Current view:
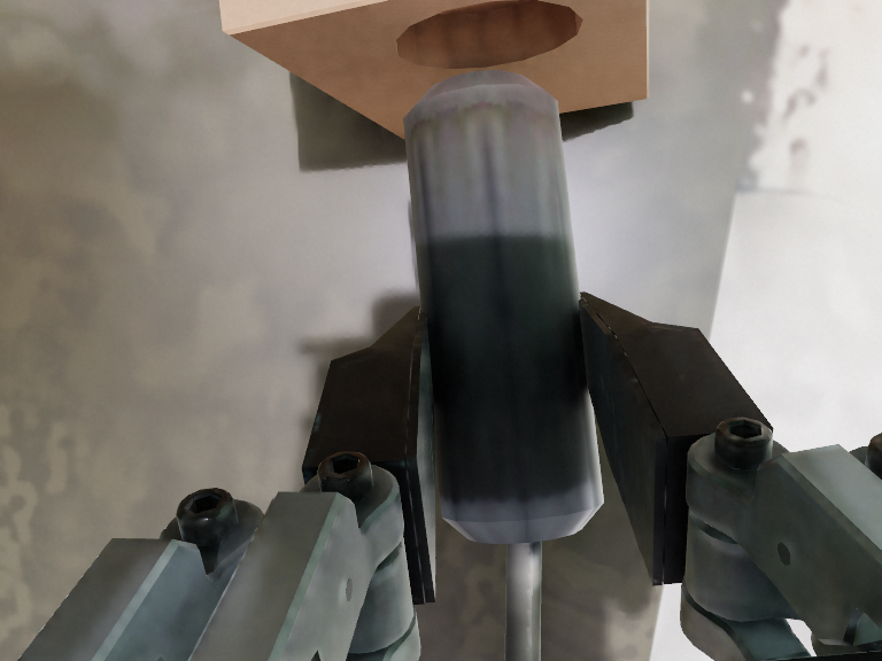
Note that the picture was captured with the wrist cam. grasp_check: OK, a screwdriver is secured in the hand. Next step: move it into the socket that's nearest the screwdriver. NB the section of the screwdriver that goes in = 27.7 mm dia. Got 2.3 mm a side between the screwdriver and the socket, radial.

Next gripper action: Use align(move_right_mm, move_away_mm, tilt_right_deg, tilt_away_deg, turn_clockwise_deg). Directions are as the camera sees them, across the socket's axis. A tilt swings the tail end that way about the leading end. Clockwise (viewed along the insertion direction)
align(2.5, -5.1, 1, 7, 0)

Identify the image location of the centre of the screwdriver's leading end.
(478, 92)

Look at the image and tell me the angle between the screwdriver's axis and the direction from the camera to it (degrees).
68

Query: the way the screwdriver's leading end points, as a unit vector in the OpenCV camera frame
[-0.08, -0.99, 0.08]

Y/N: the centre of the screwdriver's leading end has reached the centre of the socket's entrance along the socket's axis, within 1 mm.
No

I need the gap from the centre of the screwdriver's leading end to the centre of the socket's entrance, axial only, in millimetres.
7.5

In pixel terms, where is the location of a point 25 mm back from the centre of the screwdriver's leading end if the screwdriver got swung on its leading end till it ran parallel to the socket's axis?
(493, 232)

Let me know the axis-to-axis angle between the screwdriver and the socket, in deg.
7
